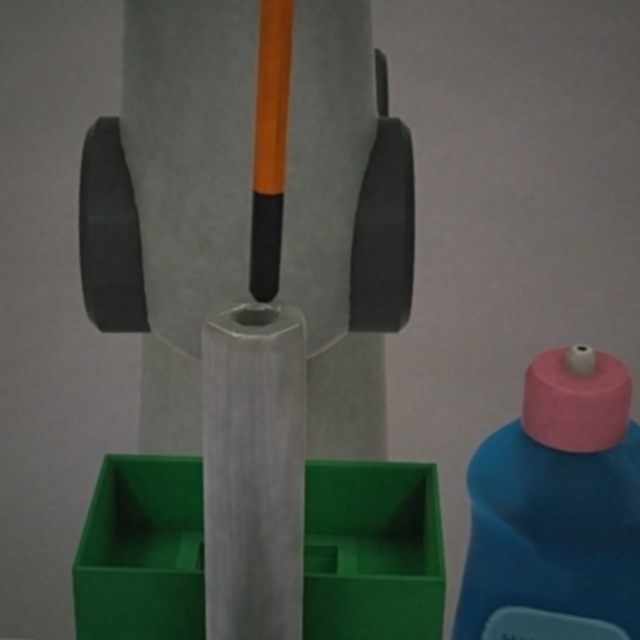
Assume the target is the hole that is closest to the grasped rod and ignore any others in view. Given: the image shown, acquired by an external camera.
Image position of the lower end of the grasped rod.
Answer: [263, 300]
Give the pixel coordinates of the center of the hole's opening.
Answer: [254, 315]
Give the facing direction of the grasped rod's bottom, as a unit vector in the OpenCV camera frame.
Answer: [-0.06, 0.90, 0.43]
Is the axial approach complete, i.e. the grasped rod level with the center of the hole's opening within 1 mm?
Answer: No
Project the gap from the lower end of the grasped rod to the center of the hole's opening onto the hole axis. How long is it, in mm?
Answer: 3 mm
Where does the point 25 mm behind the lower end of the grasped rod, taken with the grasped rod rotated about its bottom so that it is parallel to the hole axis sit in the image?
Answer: [264, 200]
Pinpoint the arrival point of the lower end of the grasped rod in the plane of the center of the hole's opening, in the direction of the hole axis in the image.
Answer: [263, 312]
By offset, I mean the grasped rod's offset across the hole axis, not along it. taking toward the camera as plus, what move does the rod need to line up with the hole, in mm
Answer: +2 mm
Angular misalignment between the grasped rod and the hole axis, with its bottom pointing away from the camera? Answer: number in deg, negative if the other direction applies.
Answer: -1
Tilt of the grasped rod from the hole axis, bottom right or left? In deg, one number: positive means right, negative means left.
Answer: -2
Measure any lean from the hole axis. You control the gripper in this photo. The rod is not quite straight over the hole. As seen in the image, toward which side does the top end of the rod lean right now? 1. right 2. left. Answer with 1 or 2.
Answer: 1
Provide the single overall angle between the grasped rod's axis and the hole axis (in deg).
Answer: 2
